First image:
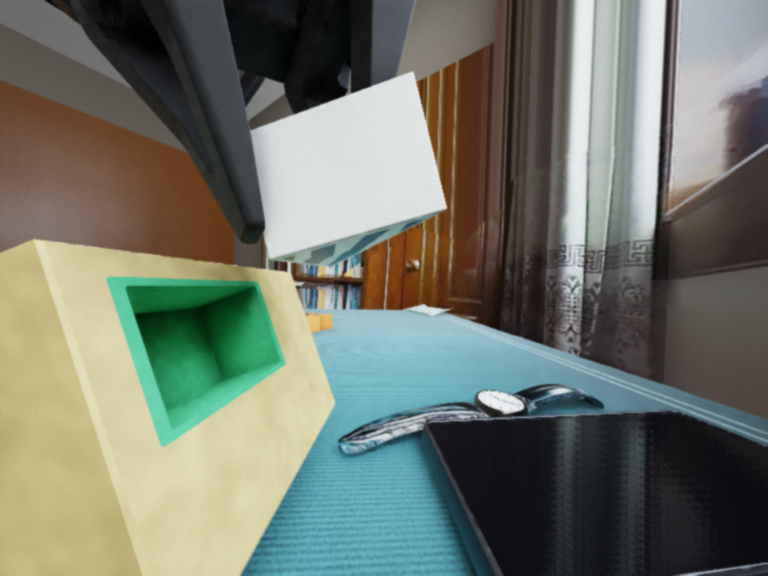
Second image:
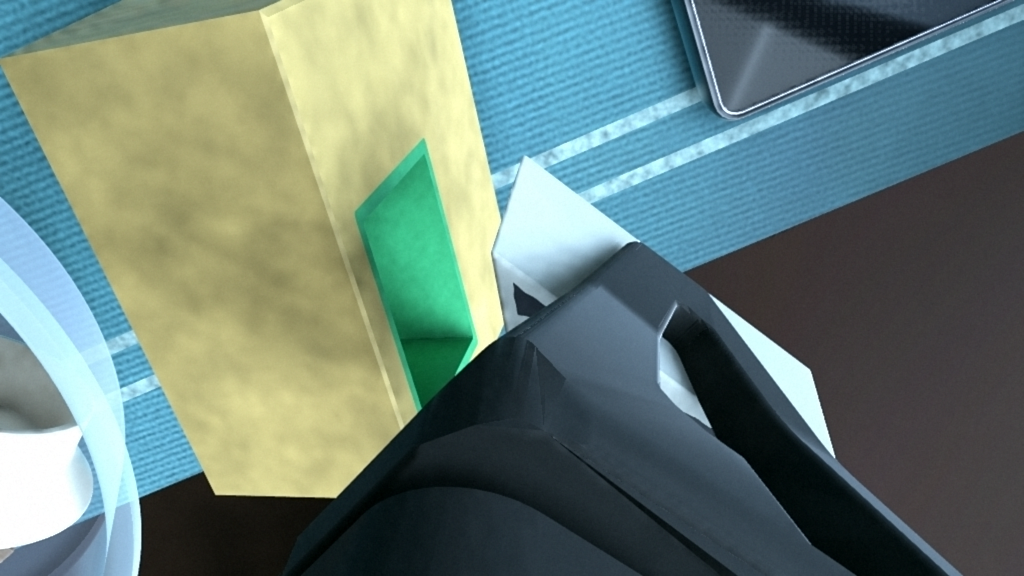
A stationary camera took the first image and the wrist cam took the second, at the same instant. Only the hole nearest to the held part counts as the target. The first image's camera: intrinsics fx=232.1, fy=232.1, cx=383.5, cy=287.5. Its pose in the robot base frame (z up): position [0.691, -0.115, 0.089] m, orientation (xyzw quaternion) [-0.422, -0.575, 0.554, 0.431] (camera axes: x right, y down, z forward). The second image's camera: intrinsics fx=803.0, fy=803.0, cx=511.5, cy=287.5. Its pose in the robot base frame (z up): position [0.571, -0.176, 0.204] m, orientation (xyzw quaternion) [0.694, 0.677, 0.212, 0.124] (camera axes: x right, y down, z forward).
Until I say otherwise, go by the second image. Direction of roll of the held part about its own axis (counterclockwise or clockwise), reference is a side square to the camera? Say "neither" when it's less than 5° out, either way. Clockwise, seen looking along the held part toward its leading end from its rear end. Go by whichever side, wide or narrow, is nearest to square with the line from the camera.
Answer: counterclockwise
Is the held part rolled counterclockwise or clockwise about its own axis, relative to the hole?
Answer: counterclockwise
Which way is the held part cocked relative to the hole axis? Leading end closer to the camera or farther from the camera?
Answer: closer
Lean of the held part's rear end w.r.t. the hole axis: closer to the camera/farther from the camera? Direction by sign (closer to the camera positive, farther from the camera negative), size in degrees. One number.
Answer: -6
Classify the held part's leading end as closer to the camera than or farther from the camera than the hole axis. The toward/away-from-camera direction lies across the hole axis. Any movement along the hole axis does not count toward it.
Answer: closer
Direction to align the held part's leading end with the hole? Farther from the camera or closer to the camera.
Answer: farther
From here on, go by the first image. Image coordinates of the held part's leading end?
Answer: x=296, y=219
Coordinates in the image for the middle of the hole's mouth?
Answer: x=227, y=335
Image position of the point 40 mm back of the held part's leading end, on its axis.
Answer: x=422, y=181
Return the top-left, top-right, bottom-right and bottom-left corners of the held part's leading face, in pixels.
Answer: x=235, y=134, x=312, y=196, x=330, y=267, x=268, y=260
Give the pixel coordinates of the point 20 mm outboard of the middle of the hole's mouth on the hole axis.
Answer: x=291, y=312
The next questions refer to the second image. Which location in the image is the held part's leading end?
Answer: x=529, y=328
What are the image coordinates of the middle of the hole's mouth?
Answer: x=426, y=288
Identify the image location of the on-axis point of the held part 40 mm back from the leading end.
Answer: x=830, y=314
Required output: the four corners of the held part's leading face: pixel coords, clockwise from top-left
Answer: x=522, y=153, x=556, y=378, x=537, y=508, x=489, y=252
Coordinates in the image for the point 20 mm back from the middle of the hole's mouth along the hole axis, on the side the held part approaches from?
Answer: x=531, y=282
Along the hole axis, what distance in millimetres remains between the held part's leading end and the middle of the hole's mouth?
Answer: 27.3 mm
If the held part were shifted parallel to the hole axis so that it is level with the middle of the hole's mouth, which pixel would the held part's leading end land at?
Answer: x=356, y=335
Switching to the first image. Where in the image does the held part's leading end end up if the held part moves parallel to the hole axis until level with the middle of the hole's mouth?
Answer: x=217, y=249
